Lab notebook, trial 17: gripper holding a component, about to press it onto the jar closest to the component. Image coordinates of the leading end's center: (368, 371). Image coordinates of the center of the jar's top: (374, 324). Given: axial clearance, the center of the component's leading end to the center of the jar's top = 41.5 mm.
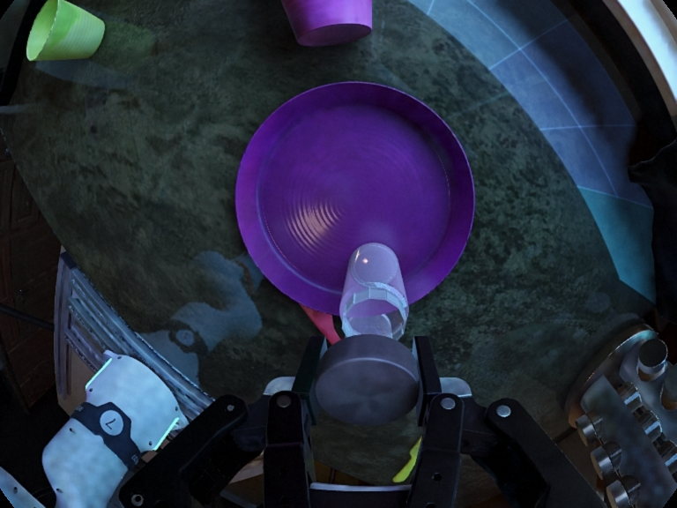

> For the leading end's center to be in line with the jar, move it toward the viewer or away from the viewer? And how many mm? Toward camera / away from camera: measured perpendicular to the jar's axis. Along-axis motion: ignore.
3 mm away
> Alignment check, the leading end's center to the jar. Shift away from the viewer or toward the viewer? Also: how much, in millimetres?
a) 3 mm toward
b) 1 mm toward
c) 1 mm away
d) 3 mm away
d
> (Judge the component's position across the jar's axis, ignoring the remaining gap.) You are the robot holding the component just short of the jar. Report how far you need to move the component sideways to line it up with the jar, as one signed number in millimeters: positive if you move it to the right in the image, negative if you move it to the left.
+2 mm
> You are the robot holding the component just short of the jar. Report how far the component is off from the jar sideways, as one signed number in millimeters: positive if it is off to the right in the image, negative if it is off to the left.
-2 mm
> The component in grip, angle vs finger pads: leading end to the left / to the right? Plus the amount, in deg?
0°
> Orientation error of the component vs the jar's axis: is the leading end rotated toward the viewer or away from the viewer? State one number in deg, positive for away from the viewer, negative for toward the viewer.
-1
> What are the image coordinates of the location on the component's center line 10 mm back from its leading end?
(367, 388)
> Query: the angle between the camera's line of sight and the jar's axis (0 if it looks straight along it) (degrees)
34
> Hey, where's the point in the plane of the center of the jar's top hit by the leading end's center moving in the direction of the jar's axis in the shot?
(369, 321)
